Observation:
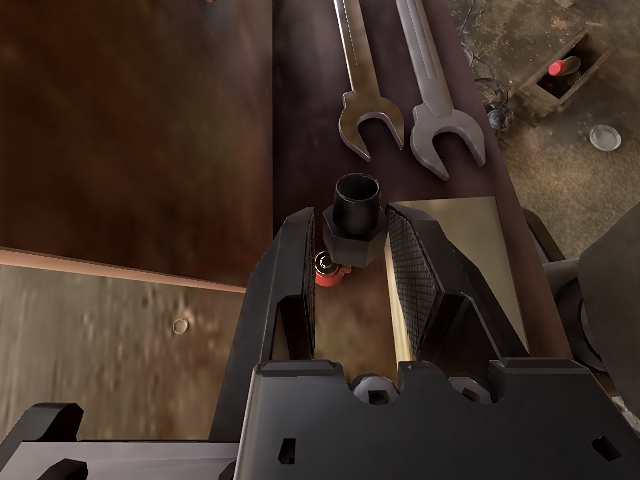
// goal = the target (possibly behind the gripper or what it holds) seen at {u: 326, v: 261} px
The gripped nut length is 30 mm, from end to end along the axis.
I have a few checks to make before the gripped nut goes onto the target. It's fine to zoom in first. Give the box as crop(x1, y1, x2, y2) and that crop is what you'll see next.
crop(280, 180, 410, 310)
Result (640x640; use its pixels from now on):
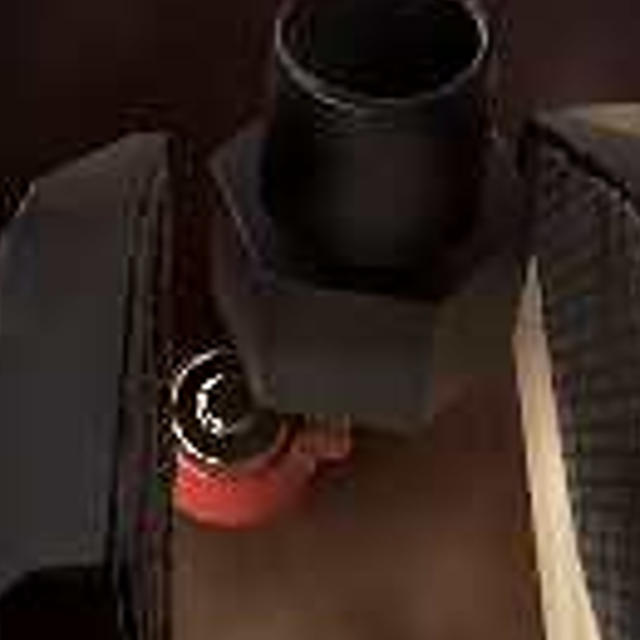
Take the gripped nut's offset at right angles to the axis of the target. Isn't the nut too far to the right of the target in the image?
Yes
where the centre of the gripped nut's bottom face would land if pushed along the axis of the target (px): [350, 341]
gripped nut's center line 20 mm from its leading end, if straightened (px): [383, 249]
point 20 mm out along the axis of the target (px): [225, 354]
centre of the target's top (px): [228, 399]
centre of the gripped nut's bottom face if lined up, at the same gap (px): [227, 379]
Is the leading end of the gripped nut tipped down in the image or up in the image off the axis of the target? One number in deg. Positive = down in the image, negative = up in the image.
26
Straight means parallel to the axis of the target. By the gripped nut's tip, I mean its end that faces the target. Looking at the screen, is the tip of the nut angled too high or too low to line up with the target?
Too low
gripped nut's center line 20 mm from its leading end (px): [374, 140]
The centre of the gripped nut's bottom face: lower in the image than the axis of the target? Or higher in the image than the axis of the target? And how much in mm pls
5.3 mm higher
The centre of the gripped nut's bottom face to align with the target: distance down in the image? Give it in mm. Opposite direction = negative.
5.3
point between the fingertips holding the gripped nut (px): [367, 103]
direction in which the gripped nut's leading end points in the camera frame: [0.04, 0.64, 0.77]
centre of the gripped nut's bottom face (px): [359, 315]
